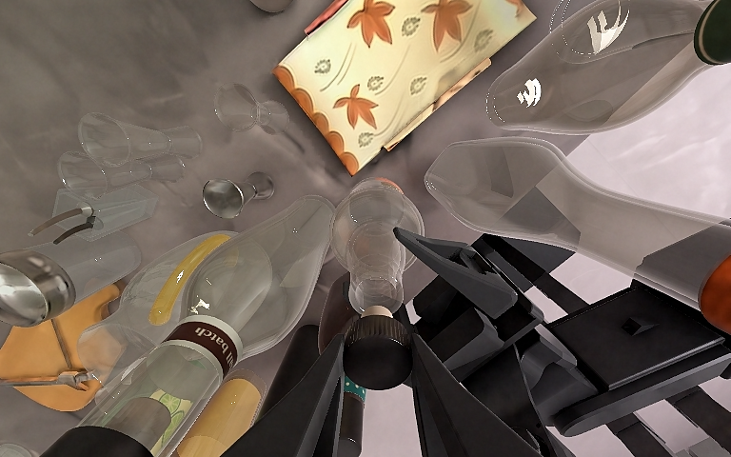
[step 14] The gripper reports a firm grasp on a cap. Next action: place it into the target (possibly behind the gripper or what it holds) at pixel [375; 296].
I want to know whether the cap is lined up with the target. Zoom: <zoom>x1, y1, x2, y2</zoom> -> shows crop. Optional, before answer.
<zoom>320, 240, 460, 380</zoom>
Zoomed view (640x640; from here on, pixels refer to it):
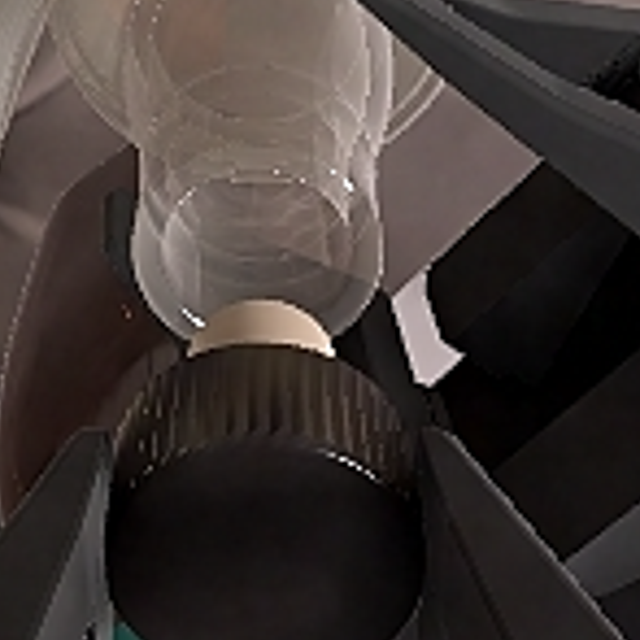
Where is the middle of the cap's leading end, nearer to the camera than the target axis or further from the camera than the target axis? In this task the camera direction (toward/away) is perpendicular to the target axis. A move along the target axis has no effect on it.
further
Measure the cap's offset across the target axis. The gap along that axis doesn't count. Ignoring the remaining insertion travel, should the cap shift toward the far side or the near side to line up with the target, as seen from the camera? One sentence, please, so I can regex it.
It should shift toward the near side.
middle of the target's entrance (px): (256, 257)
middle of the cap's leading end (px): (260, 354)
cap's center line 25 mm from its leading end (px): (263, 550)
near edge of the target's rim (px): (256, 172)
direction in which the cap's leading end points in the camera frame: [0.03, -0.33, 0.94]
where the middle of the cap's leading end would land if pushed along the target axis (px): (260, 272)
